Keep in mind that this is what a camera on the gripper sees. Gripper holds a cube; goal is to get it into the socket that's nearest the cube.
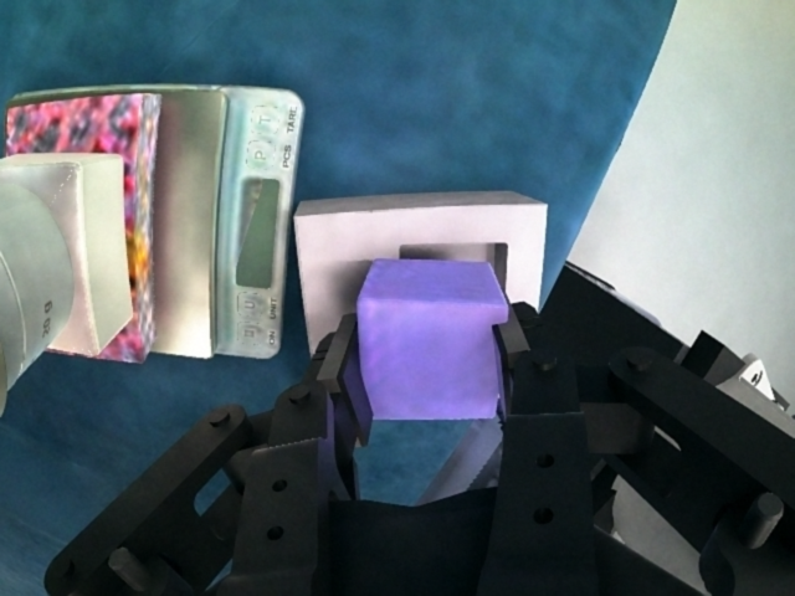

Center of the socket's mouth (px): [454, 293]
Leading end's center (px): [431, 309]
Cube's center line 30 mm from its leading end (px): [432, 357]
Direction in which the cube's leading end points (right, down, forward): [0.07, -0.40, 0.92]
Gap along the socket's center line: 5.9 mm
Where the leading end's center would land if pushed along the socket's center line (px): [427, 302]
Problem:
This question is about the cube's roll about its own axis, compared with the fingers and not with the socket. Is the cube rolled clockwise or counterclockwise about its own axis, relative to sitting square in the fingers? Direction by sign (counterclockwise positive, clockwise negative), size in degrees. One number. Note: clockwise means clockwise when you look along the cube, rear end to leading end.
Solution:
-10
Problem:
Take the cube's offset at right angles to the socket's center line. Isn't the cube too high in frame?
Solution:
No
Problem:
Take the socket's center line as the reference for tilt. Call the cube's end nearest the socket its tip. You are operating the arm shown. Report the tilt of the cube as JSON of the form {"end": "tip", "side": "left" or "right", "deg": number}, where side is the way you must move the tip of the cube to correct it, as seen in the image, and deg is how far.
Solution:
{"end": "tip", "side": "left", "deg": 13}
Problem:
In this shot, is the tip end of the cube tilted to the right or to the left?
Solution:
It's tilted to the right.
